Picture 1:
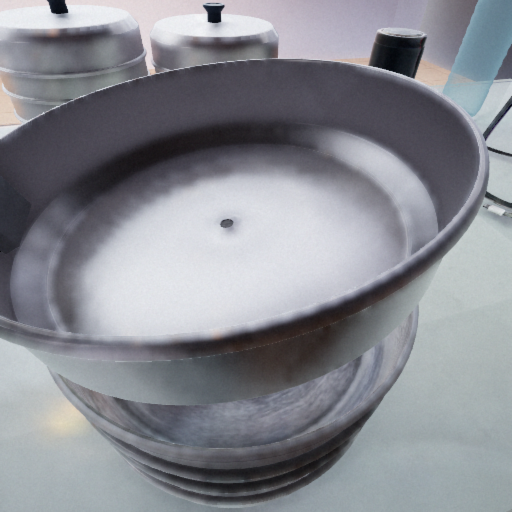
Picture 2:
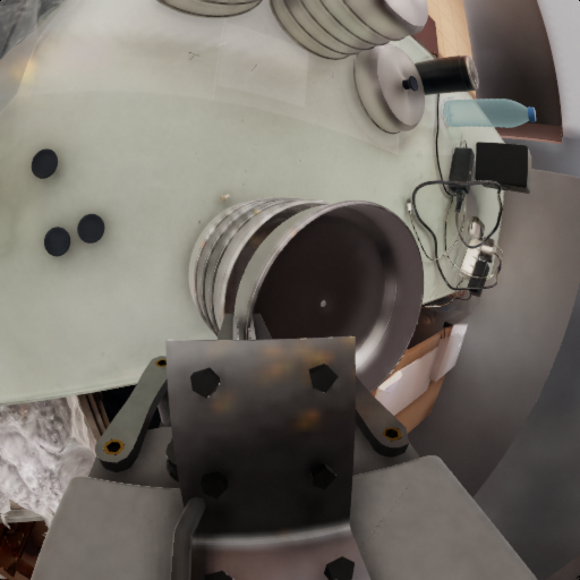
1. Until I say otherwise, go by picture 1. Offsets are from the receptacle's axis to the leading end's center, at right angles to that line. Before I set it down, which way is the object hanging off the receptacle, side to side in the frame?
Left

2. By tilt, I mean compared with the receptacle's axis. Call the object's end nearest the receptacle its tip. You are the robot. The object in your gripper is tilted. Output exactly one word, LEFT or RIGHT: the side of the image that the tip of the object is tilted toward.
RIGHT

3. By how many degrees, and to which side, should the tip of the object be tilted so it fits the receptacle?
7.1° to the left
